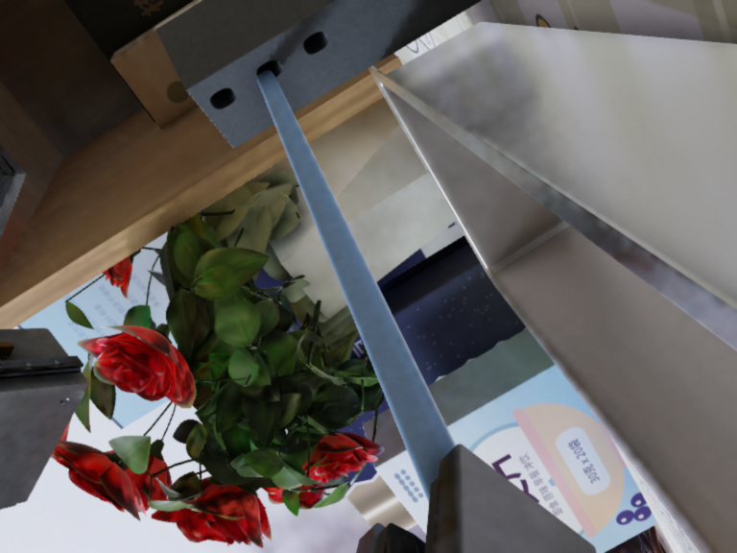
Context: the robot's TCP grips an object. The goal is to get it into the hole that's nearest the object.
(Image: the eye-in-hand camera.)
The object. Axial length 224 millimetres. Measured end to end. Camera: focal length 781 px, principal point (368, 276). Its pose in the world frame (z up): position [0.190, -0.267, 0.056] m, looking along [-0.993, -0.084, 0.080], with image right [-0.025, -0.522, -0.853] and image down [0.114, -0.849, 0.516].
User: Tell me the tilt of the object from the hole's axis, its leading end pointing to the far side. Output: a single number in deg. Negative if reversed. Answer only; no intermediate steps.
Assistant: 23

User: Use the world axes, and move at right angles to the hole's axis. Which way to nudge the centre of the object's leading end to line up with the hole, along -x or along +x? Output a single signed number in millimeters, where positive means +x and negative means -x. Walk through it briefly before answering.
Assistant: Move right ≈ 1.8 mm, along [-0.06, -0.04, -1.00]
Move to the far side ≈ 0.1 mm, along [-0.86, -0.50, 0.07]
x: 1.8 × -0.06 + 0.1 × -0.86 = -0.2 mm
So: -0.2

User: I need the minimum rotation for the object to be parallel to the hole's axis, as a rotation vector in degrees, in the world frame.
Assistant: [1, 0, -23]

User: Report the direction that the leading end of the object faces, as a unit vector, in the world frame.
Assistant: [-0.80, 0.60, -0.01]

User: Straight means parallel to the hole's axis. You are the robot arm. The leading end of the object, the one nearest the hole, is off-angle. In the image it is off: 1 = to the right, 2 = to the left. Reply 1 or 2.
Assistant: 1
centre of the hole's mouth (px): (269, 71)
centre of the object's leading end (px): (265, 77)
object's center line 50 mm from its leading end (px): (306, 167)
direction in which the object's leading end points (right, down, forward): [-0.28, -0.60, 0.75]
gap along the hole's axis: 1.6 mm
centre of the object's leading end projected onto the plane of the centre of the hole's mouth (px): (263, 74)
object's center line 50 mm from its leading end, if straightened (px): (342, 214)
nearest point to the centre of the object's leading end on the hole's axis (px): (271, 74)
